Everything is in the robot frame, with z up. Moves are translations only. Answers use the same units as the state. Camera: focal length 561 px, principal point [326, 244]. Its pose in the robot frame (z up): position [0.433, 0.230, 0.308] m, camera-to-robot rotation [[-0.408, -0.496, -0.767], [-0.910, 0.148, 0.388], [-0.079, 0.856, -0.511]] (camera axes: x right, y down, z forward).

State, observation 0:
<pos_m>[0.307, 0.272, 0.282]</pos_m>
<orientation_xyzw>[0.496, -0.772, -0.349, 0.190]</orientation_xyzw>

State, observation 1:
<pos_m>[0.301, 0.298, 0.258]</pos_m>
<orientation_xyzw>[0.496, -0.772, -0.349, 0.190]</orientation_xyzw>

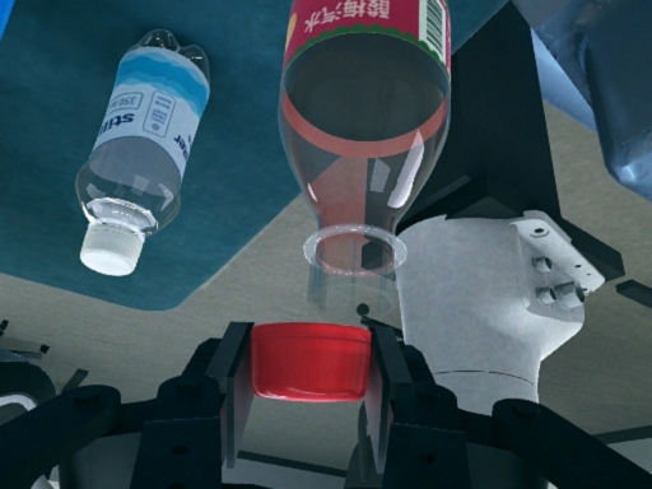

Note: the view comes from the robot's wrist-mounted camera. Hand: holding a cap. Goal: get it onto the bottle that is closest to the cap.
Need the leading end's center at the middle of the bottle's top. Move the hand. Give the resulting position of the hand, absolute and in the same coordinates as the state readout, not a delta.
[0.289, 0.292, 0.245]

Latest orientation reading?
[0.496, -0.772, -0.349, 0.190]

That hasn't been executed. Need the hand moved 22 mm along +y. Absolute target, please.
[0.301, 0.320, 0.258]

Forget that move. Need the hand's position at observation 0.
[0.307, 0.272, 0.282]
